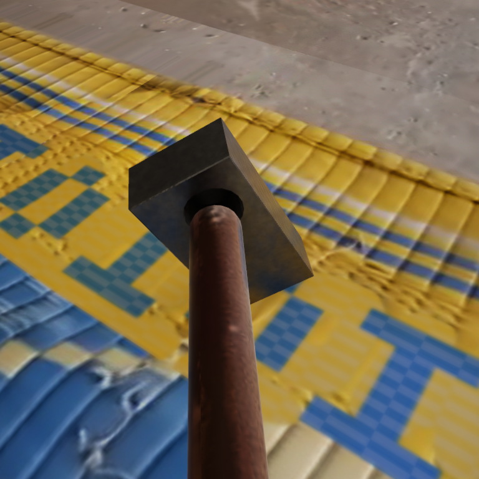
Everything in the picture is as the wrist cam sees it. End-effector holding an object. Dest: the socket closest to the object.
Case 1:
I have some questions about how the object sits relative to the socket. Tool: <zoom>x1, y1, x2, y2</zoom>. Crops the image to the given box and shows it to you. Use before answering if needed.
<zoom>100, 160, 330, 390</zoom>
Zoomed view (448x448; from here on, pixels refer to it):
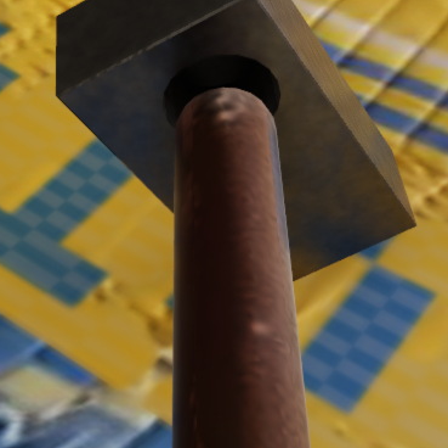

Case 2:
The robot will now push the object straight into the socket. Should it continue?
Not yet. Tilt the object's rear end 4° right and 4° away from the camera, pivoting on its leading end. Move the object 5 mm toward the camera. Then push it straight in.

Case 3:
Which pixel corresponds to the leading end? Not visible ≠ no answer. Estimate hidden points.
(225, 123)

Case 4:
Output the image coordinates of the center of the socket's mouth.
(221, 100)

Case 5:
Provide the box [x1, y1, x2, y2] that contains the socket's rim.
[163, 54, 279, 143]

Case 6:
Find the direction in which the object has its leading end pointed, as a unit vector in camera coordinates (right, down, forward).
[-0.07, -0.66, 0.75]

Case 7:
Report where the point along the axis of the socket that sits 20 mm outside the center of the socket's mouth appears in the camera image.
(232, 166)

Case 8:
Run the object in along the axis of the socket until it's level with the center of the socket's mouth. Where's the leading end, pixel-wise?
(223, 116)
